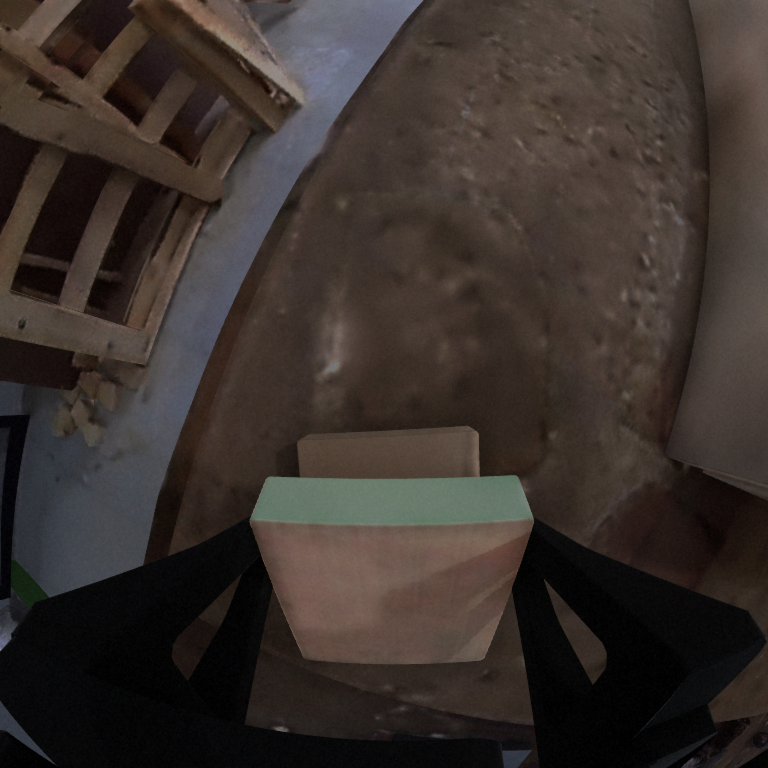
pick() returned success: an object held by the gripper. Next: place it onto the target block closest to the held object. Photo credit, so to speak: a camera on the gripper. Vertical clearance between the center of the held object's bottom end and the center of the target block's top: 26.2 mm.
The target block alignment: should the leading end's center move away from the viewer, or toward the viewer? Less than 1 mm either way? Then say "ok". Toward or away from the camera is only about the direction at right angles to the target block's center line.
ok

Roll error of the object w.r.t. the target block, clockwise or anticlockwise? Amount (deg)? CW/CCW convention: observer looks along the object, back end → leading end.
2 deg clockwise

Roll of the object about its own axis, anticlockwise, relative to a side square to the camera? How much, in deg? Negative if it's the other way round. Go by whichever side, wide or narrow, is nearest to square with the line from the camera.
1

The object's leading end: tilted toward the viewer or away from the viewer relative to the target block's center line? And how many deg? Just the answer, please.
26 deg toward

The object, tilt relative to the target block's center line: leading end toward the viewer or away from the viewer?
Toward
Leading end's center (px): (393, 571)
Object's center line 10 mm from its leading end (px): (392, 595)
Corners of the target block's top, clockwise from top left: (295, 438), (479, 429), (478, 619), (316, 625)
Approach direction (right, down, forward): [0.03, -0.01, 1.00]
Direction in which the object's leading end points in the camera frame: [0.03, -0.45, 0.89]
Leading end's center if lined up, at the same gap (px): (392, 569)
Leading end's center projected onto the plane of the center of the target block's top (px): (393, 541)
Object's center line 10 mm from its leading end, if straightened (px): (393, 585)
